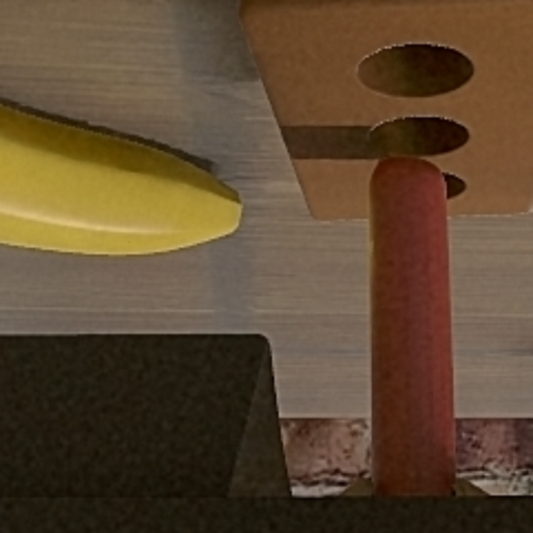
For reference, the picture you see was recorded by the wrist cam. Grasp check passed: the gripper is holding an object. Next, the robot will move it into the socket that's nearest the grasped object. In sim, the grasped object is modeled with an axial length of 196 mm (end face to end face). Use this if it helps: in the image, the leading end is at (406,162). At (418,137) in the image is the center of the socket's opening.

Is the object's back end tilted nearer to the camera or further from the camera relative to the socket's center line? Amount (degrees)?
4° nearer

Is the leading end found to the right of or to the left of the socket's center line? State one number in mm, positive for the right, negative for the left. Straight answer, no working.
-2.5

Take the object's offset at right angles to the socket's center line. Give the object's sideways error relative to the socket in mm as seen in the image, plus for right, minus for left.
-2.5 mm

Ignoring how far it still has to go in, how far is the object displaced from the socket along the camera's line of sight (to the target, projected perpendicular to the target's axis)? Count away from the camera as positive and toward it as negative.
+1.8 mm

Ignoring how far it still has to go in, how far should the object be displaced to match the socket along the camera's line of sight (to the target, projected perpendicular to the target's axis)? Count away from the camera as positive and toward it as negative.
-1.8 mm

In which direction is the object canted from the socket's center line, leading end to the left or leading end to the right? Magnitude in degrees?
5° right

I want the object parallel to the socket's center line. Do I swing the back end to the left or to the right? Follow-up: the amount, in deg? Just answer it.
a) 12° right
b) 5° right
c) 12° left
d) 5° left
b

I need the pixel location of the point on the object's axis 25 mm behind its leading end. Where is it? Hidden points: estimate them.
(399,289)

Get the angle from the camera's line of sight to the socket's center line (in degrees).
66

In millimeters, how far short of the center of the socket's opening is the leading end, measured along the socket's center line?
4.3 mm

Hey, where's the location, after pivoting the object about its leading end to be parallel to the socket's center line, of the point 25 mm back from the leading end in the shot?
(411,292)

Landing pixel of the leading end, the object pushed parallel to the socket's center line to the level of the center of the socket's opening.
(405,142)
